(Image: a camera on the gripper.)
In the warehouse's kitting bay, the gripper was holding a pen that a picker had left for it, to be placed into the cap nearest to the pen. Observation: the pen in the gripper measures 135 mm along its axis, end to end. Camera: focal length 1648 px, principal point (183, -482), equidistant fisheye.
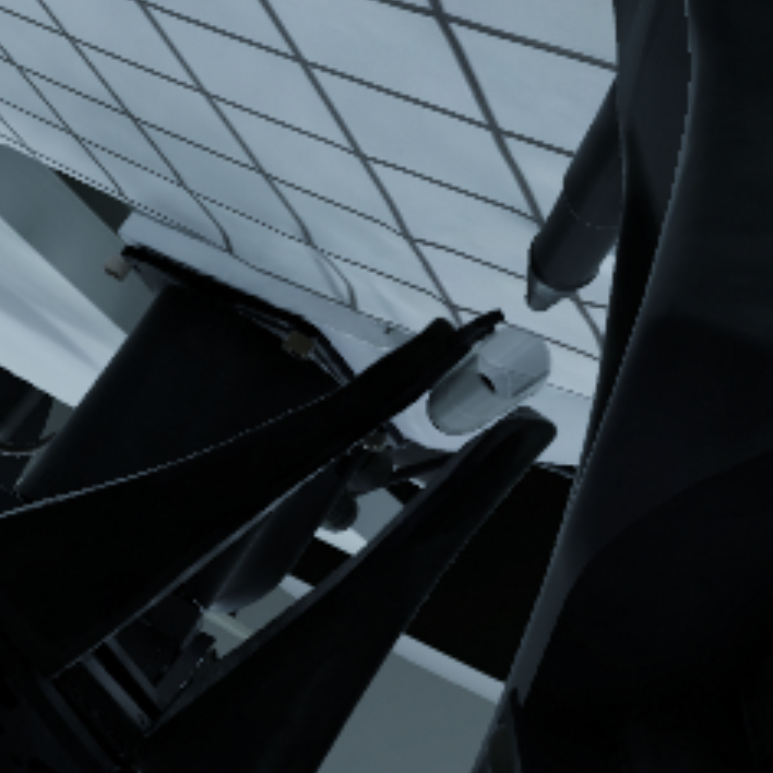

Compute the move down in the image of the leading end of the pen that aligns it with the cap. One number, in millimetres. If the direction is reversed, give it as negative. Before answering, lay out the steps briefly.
Leading end at (538, 299), cap at (513, 363)
Gap along the axis ≈ 4.3 mm
Pushed straight in, it lands at (531, 306)
Its miss has a component of 55.4 px up in the image
Scale that way ≈ 7.59 px/mm
Offset = 55.4 / 7.59 = 7.3 mm
Answer: 7.3
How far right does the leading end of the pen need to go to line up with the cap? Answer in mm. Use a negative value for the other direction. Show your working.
Leading end at (538, 299), cap at (513, 363)
Gap along the axis ≈ 4.3 mm
Pushed straight in, it lands at (531, 306)
Its miss has a component of 22.1 px right
Scale that way ≈ 7.81 px/mm
Offset = 22.1 / 7.81 = 2.8 mm
Answer: -2.8
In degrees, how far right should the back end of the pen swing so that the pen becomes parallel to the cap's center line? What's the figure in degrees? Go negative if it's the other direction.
0
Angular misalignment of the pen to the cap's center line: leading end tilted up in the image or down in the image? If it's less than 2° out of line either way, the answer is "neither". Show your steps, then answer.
Leading end at (538, 299)
30 mm back along its center line: (591, 212)
If it were straight, that would be at (597, 245)
The difference has a component of 34.0 px up in the image
At about 8.8 px/mm, that's 34.0 / 8.8 = 3.9 mm
Its back end leans asin(3.9 / 30) = 7° that way, so its leading end points down in the image
Answer: Down
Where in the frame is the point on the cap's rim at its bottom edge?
(515, 397)
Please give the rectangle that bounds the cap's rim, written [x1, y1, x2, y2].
[478, 328, 548, 397]
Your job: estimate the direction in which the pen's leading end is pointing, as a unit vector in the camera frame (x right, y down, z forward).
[-0.01, 0.71, 0.70]
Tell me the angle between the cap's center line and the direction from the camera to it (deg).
15°
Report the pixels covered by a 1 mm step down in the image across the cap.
7.6
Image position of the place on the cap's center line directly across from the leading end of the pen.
(520, 357)
